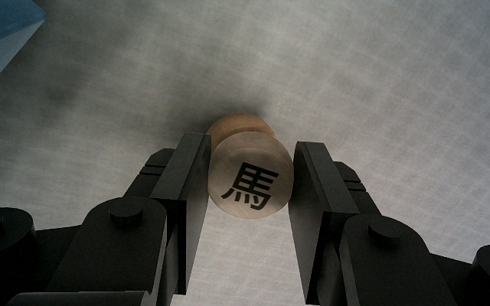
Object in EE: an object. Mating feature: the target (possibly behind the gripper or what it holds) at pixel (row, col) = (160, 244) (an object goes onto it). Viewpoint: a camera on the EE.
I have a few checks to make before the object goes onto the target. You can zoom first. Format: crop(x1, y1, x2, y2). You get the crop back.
crop(170, 70, 330, 230)
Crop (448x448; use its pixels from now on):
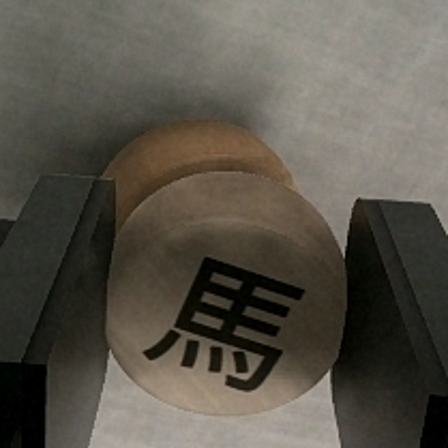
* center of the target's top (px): (208, 251)
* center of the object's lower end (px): (226, 268)
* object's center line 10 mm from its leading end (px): (224, 324)
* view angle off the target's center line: 36 degrees
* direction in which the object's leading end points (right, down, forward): [0.03, -0.51, 0.86]

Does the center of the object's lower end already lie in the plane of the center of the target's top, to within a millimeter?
no
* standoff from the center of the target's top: 7 mm
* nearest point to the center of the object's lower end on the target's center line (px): (223, 289)
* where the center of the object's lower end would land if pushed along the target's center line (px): (211, 231)
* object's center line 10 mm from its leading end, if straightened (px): (250, 325)

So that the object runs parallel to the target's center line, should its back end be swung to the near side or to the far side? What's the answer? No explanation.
far side

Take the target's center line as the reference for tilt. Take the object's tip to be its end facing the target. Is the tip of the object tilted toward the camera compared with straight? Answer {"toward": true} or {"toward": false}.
{"toward": false}

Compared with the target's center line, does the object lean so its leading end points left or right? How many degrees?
right, 13 degrees

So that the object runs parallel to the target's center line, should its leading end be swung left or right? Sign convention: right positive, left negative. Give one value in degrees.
-13

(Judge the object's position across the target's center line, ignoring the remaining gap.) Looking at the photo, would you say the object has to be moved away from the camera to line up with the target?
Yes

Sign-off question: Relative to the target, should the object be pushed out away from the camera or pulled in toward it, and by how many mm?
Out away from the camera, 2 mm
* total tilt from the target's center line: 15 degrees
